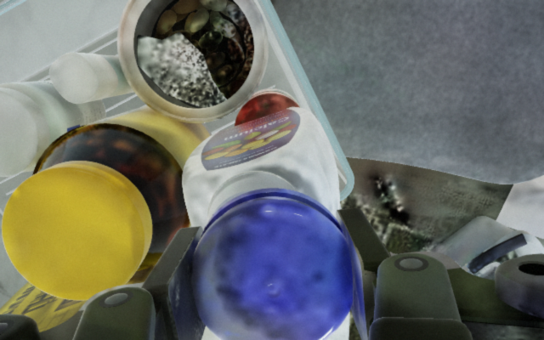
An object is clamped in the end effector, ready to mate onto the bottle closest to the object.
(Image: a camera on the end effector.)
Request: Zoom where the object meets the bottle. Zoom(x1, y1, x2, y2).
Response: zoom(170, 120, 390, 340)
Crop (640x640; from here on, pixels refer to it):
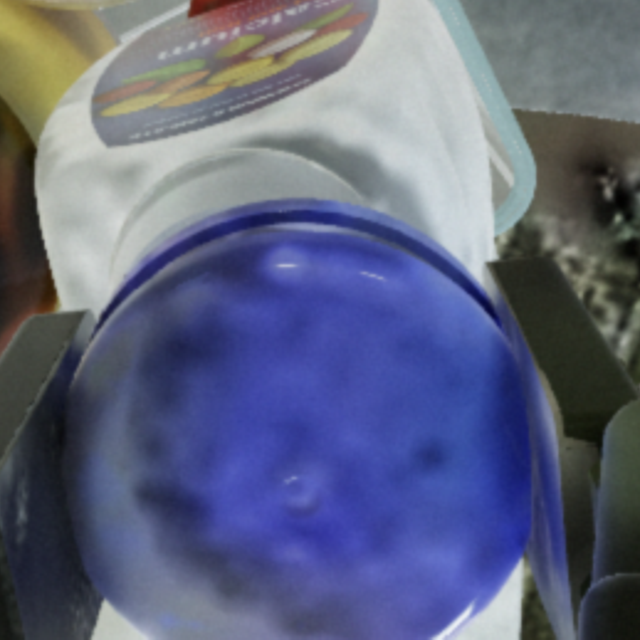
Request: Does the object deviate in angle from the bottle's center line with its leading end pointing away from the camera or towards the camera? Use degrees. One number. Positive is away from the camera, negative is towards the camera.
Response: -1
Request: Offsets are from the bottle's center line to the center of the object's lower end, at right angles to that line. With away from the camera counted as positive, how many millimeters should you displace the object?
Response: 2.1 mm
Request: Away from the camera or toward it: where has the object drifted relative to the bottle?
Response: Toward it
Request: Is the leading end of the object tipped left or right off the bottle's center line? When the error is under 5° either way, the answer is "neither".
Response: neither
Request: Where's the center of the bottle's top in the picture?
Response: (250, 340)
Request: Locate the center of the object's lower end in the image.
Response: (299, 407)
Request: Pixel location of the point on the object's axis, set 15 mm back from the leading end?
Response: (299, 491)
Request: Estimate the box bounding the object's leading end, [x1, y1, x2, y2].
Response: [80, 198, 519, 600]
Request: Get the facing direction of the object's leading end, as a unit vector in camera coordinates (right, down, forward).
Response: [0.00, -0.25, 0.97]
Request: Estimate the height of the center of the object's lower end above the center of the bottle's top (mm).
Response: 20.7 mm
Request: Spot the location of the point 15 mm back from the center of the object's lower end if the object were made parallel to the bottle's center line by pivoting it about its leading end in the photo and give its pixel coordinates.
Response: (300, 489)
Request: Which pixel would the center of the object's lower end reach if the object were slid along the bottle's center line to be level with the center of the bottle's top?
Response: (298, 324)
